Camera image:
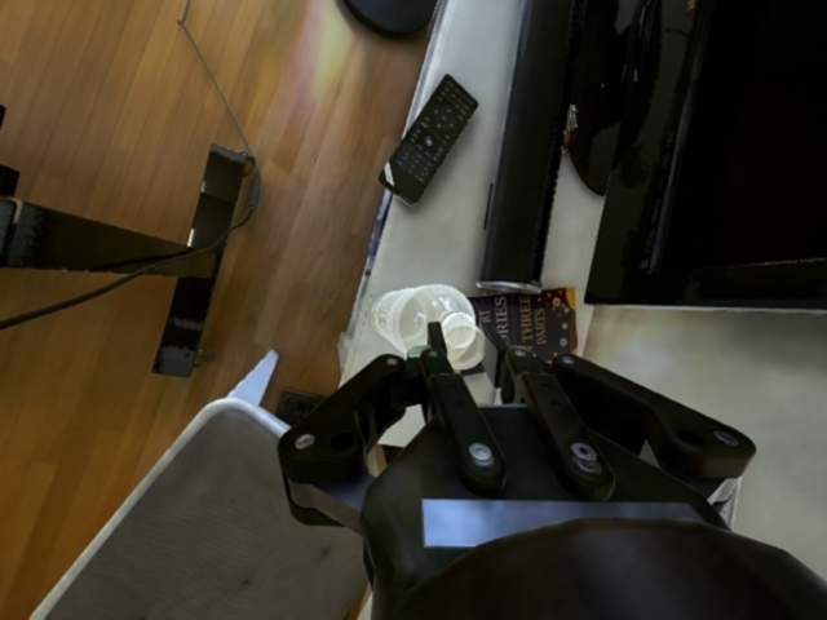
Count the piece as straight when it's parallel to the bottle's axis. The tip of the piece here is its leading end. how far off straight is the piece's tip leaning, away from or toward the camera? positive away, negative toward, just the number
+12°

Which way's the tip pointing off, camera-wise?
Away from the camera.

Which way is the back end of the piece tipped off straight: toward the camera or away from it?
The back end is tipped toward the camera.

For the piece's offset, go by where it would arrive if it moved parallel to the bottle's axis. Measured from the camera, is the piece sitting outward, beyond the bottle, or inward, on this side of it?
Inward

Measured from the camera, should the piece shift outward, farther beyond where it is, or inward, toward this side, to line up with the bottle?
Outward

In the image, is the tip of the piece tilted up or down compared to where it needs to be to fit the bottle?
up

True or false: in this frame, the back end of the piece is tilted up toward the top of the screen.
False

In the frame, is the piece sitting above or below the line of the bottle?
Below

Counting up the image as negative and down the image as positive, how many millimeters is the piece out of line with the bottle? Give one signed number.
+7 mm
